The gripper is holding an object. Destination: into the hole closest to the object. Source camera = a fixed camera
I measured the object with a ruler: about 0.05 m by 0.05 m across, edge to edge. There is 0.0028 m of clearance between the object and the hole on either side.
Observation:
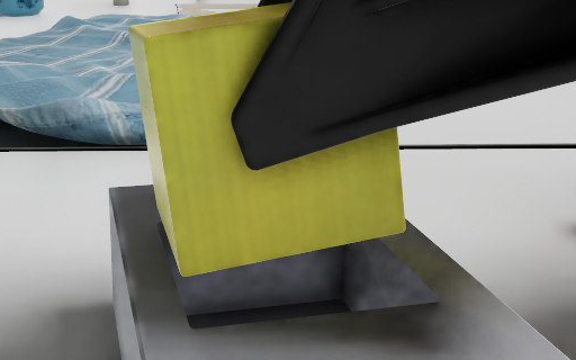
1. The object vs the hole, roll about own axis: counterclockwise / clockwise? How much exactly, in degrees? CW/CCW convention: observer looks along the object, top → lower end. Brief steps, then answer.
Across its lower end, its midline runs from (167, 239) to (364, 201)
Matched to the hole, that would run from (168, 240) to (363, 200)
So it's rolled about 1° clockwise
Answer: clockwise, 1 degree

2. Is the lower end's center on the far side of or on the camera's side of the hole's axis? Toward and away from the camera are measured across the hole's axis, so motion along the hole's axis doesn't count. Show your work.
Lower end at (268, 220), hole at (283, 257)
Gap along the axis ≈ 8.9 mm
Pushed straight in, it lands at (267, 253)
Its miss has a component of 3.5 px away from the camera
Scale that way ≈ 1.78 px/mm
Offset = 3.5 / 1.78 = 2.0 mm
Answer: far side

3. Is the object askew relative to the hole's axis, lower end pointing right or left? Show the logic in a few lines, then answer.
Lower end at (268, 220)
50 mm back along its center line: (242, 14)
If it were straight, that would be at (273, 14)
The difference has a component of 31.9 px left
At about 4.4 px/mm, that's 31.9 / 4.4 = 7.2 mm
Its top leans asin(7.2 / 50) = 8° that way, so its lower end points right
Answer: right

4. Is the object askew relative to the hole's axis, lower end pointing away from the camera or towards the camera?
towards

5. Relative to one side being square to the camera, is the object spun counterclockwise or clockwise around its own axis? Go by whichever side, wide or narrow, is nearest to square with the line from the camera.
counterclockwise

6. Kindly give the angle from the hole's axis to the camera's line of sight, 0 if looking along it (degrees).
64 degrees

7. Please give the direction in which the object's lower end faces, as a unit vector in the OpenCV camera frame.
[0.13, 0.97, 0.22]

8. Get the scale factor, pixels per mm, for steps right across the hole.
4.1

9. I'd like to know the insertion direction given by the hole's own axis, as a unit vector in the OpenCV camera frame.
[-0.01, 0.96, 0.28]
